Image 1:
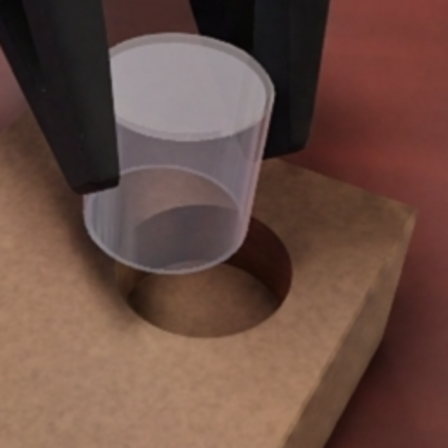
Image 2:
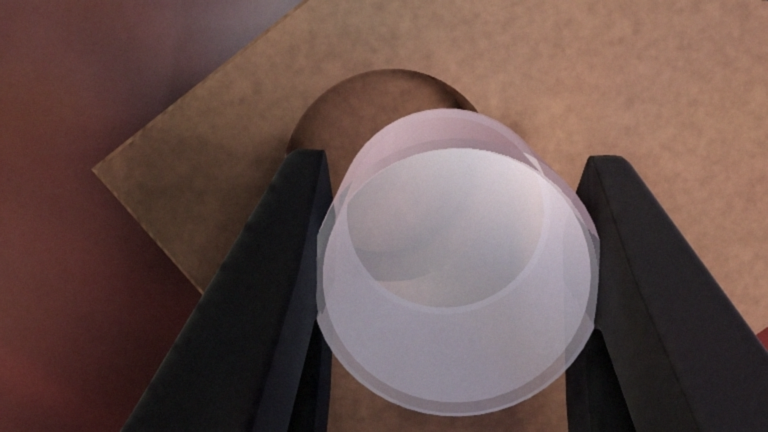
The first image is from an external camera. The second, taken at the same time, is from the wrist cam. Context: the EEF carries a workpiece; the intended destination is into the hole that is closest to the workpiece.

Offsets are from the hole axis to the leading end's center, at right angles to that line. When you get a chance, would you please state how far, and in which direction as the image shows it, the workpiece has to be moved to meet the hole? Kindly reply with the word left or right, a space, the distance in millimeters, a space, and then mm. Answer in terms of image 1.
right 5.8 mm
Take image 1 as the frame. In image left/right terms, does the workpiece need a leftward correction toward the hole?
No
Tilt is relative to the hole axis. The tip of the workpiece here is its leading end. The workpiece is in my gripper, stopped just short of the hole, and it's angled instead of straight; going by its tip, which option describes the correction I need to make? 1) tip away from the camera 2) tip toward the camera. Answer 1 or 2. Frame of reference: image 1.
1
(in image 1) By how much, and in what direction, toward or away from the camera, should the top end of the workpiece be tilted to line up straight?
3° toward the camera
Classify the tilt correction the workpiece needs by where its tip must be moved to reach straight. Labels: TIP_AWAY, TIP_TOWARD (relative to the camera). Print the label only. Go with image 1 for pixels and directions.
TIP_AWAY
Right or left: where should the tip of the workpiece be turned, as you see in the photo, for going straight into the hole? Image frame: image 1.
right
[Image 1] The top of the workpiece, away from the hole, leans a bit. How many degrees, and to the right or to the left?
5° to the right
